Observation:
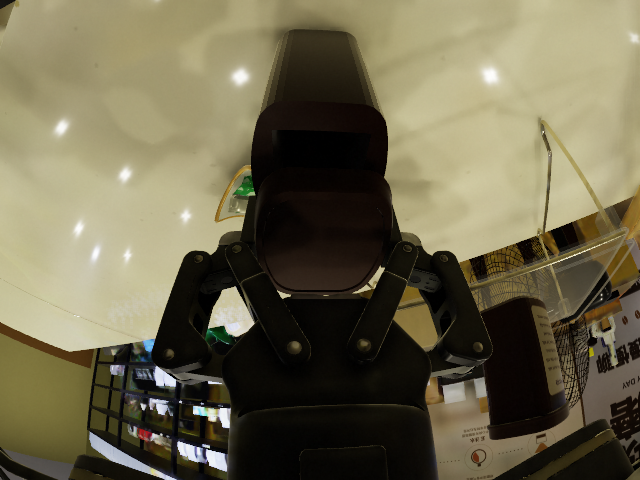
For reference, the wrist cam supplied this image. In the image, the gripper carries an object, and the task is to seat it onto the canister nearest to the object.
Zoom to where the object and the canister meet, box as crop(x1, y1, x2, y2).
crop(150, 10, 480, 340)
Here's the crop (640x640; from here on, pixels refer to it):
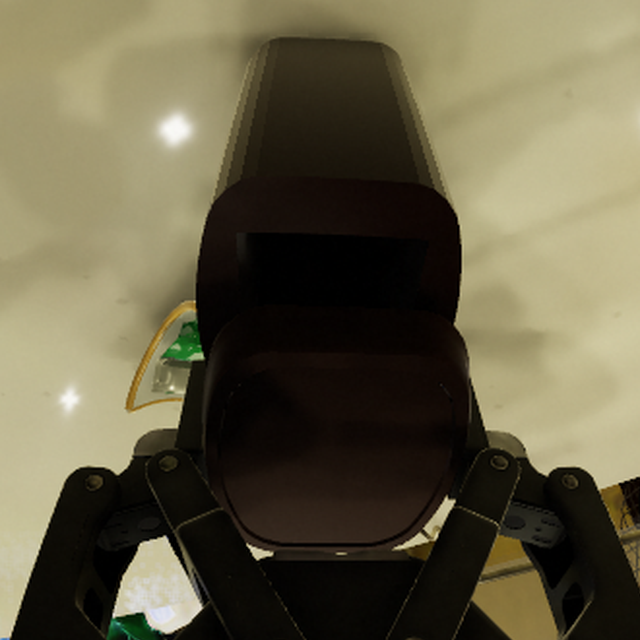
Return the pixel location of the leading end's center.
(332, 440)
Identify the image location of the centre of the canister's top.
(325, 334)
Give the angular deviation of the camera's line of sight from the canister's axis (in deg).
46 deg
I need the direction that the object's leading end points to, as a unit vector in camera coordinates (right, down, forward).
[-0.03, -0.81, 0.59]
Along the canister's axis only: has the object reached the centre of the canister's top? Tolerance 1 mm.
no
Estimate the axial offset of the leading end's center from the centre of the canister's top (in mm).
13.1 mm
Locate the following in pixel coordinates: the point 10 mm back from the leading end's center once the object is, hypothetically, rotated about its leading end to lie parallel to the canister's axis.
(332, 470)
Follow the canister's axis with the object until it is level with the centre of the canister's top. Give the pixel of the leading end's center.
(331, 402)
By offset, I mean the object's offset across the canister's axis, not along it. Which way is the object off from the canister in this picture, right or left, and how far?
Right, 1.2 mm
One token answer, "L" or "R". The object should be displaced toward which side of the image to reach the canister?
L
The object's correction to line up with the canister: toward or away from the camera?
Toward
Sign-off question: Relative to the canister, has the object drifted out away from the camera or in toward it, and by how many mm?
Out away from the camera, 28.8 mm
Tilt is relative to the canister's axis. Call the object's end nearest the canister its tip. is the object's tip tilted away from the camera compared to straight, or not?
yes
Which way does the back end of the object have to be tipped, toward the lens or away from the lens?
Away from the lens
